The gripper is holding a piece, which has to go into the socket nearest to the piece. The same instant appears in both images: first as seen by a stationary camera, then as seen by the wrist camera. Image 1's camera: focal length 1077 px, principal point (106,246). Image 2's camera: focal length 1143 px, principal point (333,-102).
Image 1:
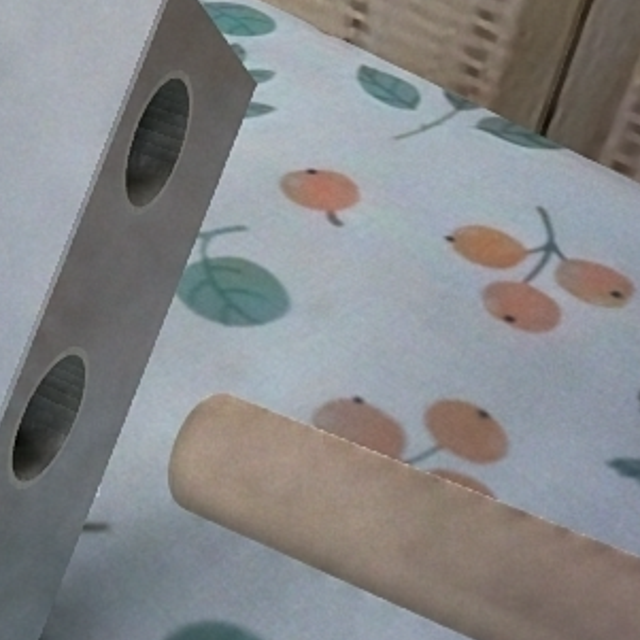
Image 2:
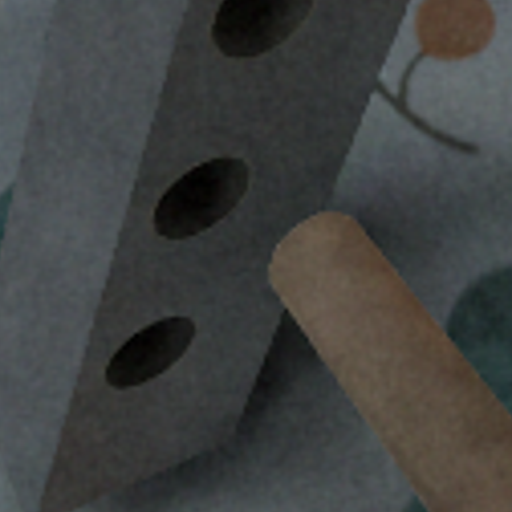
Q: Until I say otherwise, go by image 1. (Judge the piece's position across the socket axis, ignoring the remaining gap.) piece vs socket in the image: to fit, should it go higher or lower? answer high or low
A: low
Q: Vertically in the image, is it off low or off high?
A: High
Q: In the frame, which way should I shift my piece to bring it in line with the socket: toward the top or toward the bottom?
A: bottom
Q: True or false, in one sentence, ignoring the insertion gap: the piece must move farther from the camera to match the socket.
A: False, it must not move farther from the camera.
